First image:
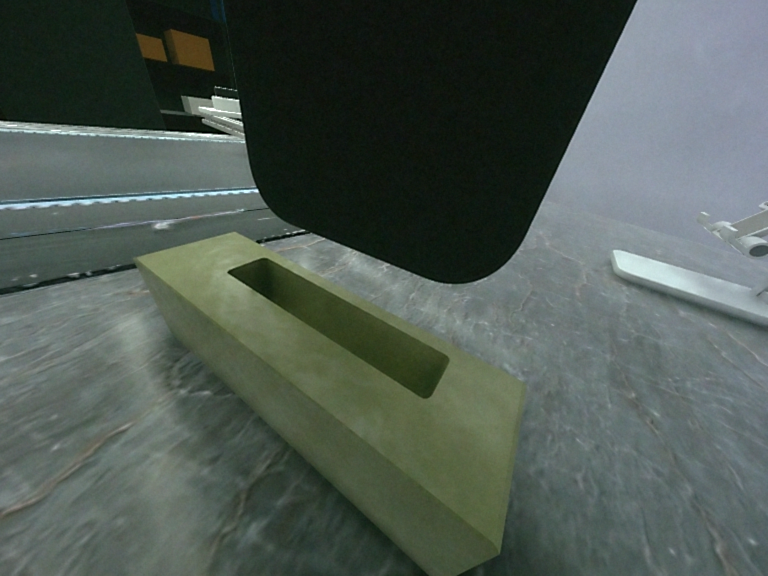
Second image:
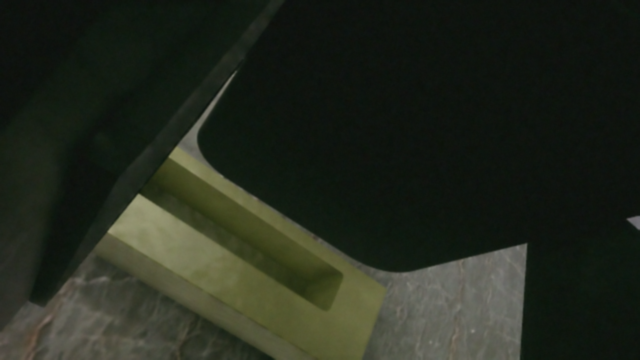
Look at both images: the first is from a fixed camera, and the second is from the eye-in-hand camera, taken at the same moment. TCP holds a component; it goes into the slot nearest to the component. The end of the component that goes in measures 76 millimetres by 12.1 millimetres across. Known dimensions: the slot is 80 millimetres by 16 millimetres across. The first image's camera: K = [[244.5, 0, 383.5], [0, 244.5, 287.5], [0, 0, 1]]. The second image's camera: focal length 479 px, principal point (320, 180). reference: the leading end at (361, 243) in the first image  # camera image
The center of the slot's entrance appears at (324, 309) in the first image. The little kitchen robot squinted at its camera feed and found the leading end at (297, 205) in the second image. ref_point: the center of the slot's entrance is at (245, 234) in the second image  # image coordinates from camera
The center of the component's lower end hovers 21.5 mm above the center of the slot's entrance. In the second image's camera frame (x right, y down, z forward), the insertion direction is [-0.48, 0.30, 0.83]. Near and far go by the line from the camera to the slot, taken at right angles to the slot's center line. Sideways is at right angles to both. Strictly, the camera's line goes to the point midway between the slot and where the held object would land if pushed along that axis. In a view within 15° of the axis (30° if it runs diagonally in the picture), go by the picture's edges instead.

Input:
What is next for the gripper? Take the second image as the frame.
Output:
Move the component 10.8 mm toward the viewer. Then guide it straight in.

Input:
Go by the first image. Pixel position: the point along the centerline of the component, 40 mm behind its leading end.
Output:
(375, 53)

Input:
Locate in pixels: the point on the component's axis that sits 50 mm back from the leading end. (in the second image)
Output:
(390, 147)

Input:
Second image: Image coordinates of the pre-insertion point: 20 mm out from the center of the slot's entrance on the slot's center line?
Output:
(268, 221)

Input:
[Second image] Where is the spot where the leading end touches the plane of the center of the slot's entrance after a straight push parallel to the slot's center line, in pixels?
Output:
(270, 220)

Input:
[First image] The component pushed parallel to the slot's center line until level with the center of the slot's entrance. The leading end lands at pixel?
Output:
(356, 302)

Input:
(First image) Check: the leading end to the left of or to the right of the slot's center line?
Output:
Right

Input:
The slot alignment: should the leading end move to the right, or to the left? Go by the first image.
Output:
Left
